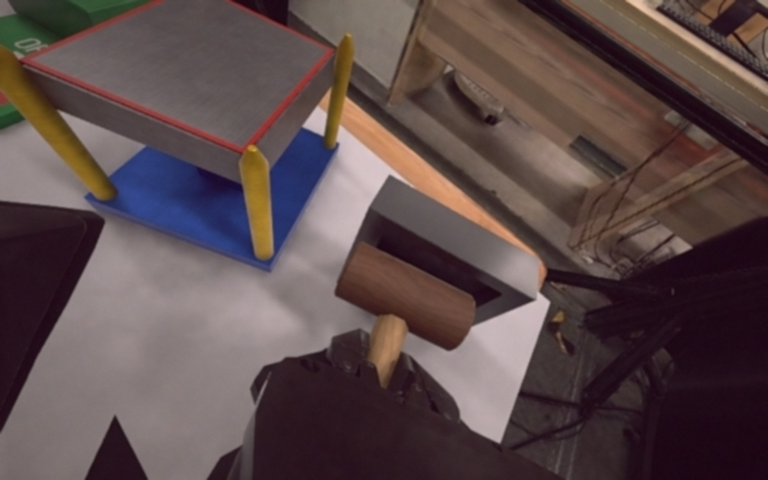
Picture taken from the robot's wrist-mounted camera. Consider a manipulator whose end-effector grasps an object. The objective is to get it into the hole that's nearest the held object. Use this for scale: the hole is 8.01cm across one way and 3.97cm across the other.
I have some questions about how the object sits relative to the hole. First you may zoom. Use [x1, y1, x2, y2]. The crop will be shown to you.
[290, 130, 610, 450]
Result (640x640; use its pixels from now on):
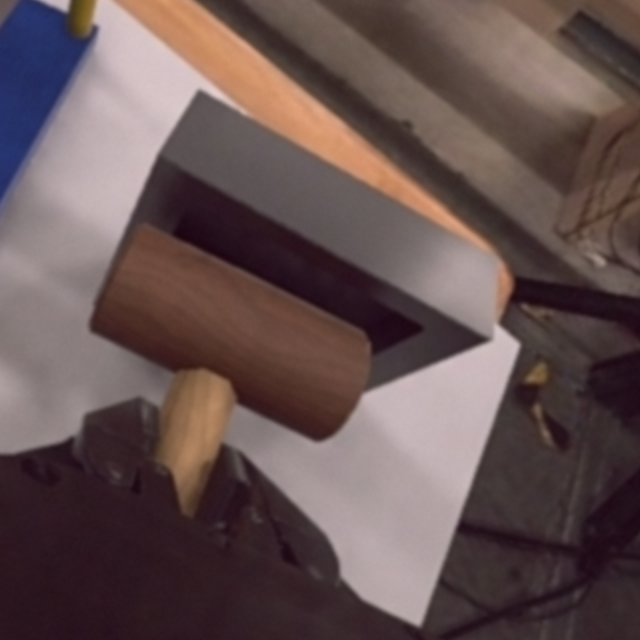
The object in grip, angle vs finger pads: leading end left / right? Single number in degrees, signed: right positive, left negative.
0
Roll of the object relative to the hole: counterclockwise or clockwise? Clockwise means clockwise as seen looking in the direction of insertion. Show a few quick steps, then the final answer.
Across its leading end, its midline runs from (139, 226) to (355, 332)
Matched to the hole, that would run from (140, 224) to (353, 333)
So it's rolled about 2° counterclockwise
Answer: Counterclockwise
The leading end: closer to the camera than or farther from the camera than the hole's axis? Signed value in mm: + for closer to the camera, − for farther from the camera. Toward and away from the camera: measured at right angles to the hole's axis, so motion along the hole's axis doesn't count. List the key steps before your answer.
Leading end at (247, 279), hole at (281, 289)
Gap along the axis ≈ 4.7 mm
Pushed straight in, it lands at (252, 268)
Its miss has a component of 9.3 px closer to the camera
Scale that way ≈ 1.68 px/mm
Offset = 9.3 / 1.68 = 5.5 mm
Answer: 5.5
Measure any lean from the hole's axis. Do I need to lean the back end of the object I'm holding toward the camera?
Yes.
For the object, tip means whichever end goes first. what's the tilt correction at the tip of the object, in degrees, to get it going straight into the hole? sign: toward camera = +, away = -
-9°
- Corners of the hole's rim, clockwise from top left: (192, 198), (428, 328), (355, 365), (158, 256)
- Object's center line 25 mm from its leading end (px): (218, 352)
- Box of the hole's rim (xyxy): [158, 198, 428, 365]
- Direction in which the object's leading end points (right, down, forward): [0.39, -0.81, 0.44]
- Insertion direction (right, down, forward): [0.38, -0.72, 0.57]
